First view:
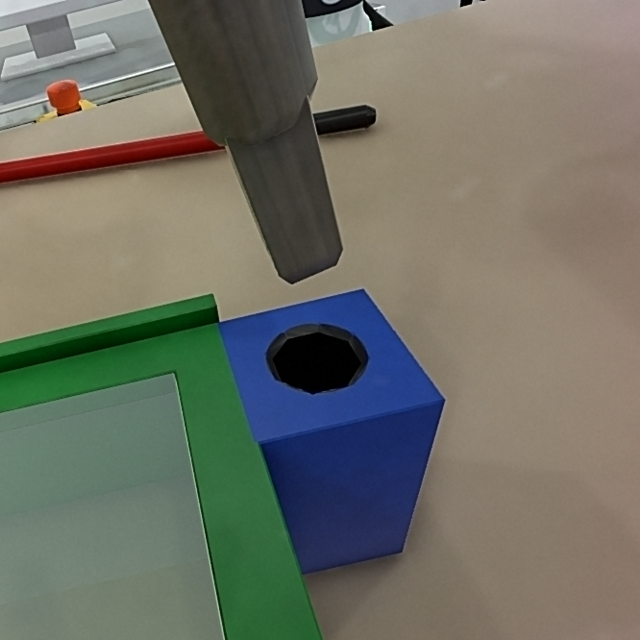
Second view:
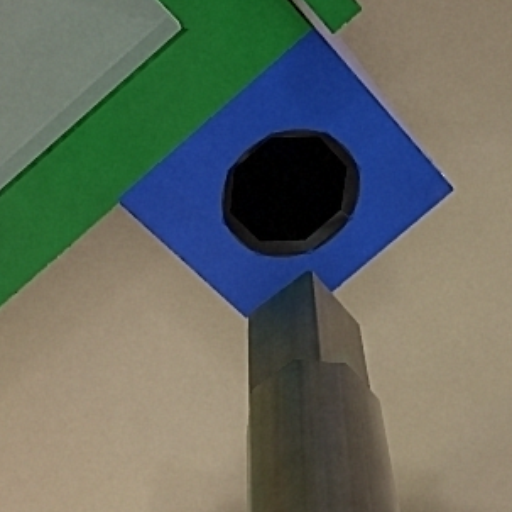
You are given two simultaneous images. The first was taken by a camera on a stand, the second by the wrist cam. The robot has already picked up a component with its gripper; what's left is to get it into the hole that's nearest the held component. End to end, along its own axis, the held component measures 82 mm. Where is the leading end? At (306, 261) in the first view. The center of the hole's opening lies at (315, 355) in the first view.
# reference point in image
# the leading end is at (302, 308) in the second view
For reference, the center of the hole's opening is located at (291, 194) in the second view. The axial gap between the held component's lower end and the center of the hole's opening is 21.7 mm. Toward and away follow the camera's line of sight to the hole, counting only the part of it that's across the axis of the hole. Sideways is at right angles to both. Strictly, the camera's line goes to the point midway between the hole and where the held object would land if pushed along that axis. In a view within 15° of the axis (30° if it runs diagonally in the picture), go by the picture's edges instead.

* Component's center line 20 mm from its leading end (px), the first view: (260, 117)
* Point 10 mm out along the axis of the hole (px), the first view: (316, 308)
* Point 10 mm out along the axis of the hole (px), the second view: (317, 239)
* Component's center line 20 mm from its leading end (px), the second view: (311, 407)
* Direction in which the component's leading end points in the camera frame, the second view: [-0.09, -0.46, 0.88]
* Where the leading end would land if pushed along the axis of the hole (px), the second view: (248, 203)
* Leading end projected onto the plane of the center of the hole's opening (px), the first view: (307, 377)
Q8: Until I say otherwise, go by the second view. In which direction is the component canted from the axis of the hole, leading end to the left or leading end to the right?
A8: Right
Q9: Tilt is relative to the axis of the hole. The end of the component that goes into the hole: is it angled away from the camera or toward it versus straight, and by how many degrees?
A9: Away from the camera, 13°
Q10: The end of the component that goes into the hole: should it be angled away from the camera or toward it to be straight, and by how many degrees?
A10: Toward the camera, 13°
